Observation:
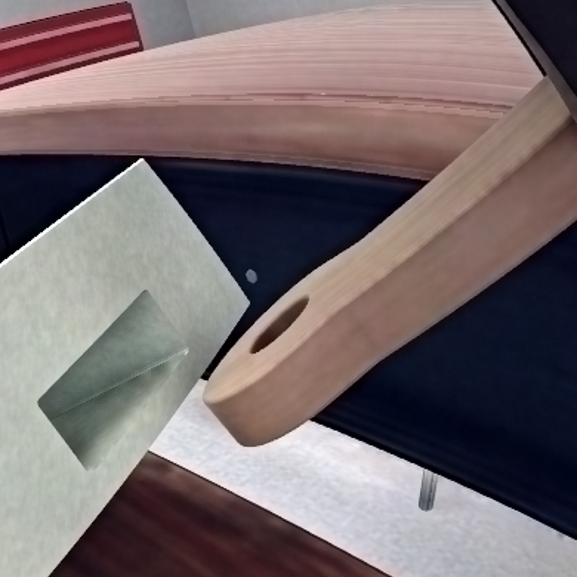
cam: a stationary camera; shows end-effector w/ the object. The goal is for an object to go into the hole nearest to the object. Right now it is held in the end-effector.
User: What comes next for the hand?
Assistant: Swing the object's back end 8° toward the bottom of the picture, pivoting on its leading end. Shift the object 8.1 mm toward the top of the picture and 10.5 mm toward the viewer. Then guide it straight in.

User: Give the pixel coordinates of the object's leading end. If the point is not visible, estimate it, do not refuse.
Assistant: (227, 396)

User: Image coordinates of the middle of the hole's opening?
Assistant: (122, 372)

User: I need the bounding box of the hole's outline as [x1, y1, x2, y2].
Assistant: [35, 287, 189, 476]

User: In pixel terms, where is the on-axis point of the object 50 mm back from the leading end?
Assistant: (554, 147)

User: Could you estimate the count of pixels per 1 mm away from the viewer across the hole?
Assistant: 5.4

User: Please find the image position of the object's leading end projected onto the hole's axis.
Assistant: (154, 355)

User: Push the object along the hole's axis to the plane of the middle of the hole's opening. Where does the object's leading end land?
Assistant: (195, 410)
